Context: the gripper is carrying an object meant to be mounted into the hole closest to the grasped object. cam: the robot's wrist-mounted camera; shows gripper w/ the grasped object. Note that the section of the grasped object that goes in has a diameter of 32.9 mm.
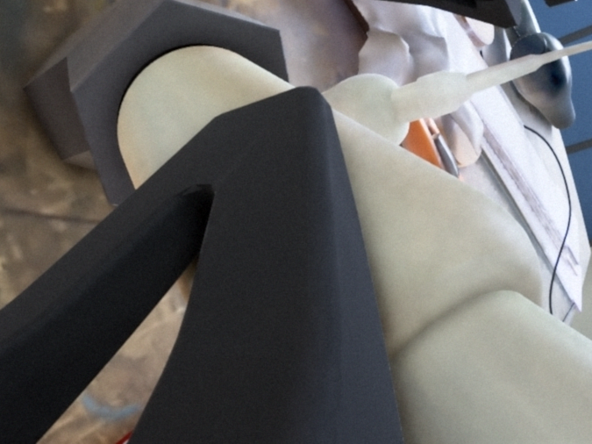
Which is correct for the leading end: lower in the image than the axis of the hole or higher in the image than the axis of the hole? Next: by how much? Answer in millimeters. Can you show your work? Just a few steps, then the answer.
Leading end at [196, 123], hole at [194, 119]
Gap along the axis ≈ 7.2 mm
Pushed straight in, it lands at [187, 112]
Its miss has a component of 7.7 px toward the top of the picture
Scale that way ≈ 4.32 px/mm
Offset = 7.7 / 4.32 = 1.8 mm
So: higher, 1.8 mm
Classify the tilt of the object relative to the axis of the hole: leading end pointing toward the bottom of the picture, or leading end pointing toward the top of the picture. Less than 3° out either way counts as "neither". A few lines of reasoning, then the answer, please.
Leading end at [196, 123]
50 mm back along its center line: [309, 248]
If it were straight, that would be at [305, 254]
The difference has a component of 4.7 px toward the top of the picture
At about 6.56 px/mm, that's 4.7 / 6.56 = 0.7 mm
Its rear end leans asin(0.7 / 50) = 1° that way, so its leading end points toward the bottom of the picture
So: neither
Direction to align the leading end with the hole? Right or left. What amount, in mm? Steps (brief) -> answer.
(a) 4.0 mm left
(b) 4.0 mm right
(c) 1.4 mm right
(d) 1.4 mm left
Leading end at [196, 123], hole at [194, 119]
Gap along the axis ≈ 7.2 mm
Pushed straight in, it lands at [187, 112]
Its miss has a component of 6.4 px left
Scale that way ≈ 4.47 px/mm
Offset = 6.4 / 4.47 = 1.4 mm
So: c
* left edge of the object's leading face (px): [117, 132]
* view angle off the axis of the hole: 24°
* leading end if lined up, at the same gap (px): [203, 130]
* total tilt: 1°
